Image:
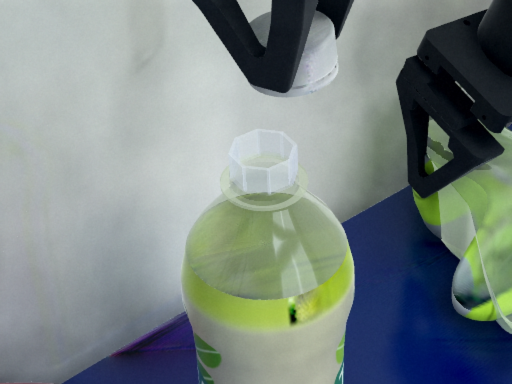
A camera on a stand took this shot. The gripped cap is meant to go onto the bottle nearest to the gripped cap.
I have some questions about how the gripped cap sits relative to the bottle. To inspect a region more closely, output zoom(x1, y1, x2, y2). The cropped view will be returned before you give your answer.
zoom(180, 10, 390, 220)
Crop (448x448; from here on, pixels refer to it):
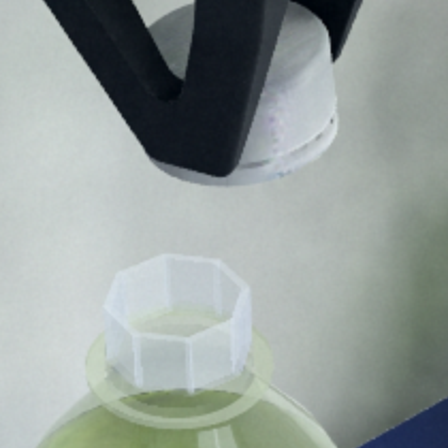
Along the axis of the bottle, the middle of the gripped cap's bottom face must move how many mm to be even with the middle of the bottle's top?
34 mm
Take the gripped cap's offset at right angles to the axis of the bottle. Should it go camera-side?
No.
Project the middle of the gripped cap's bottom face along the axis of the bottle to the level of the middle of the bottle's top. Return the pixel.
(245, 298)
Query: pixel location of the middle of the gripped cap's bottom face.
(239, 129)
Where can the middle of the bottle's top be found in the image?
(176, 297)
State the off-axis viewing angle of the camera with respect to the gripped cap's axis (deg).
56
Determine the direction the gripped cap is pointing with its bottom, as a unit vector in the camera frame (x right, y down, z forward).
[0.12, 0.77, 0.63]
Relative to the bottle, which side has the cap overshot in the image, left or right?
Right
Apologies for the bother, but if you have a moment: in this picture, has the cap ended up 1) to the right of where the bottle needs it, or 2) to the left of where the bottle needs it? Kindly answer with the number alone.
1
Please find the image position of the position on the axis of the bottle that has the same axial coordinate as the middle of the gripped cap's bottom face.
(167, 128)
